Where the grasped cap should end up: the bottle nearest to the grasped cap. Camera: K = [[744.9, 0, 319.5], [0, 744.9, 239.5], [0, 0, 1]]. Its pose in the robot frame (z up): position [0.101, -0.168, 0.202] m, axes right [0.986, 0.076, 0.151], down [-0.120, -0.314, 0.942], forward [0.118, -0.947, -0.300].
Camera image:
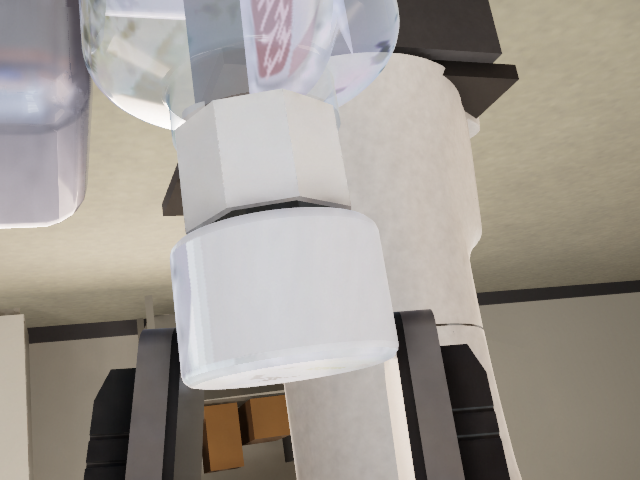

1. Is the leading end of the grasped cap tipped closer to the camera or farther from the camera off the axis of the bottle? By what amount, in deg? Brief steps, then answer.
If it were straight, the grasped cap would be seen about 72° from end-on
It's seen about 74° from end-on
Its tail end leans 74 - 72 = 2° farther from the camera, so its leading end points closer to the camera
=> closer, 2 degrees
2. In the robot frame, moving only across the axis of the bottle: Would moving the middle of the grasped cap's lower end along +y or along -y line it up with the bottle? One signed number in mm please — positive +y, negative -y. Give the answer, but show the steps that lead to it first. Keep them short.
Move right ≈ 0.0 mm, along [1.00, 0.06, 0.00]
Move farther from the camera ≈ 0.2 mm, along [0.06, -1.00, 0.00]
y: 0.0 × 0.06 + 0.2 × -1.0 = -0.2 mm
=> -0.2
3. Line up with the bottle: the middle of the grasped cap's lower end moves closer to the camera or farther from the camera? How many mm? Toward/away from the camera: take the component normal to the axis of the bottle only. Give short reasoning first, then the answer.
Leading end at (274, 238), bottle at (273, 231)
Gap along the axis ≈ 1.3 mm
Pushed straight on, it lands at (273, 231)
Its miss has a component of 0.3 px closer to the camera
Scale that way ≈ 2.01 px/mm
Offset = 0.3 / 2.01 = 0.1 mm
=> farther, 0.1 mm
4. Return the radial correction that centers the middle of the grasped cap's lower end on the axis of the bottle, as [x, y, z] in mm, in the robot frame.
[0.0, -0.2, 0.0]
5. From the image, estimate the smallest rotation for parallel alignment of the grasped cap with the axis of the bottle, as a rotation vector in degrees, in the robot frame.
[-3, 0, 0]
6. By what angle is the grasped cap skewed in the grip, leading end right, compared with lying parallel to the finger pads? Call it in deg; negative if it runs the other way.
-5
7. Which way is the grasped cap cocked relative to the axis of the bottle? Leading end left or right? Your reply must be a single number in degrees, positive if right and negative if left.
0
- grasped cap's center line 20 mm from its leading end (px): (291, 363)
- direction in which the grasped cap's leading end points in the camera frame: [-0.15, -0.95, 0.26]
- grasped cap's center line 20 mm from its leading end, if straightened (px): (291, 363)
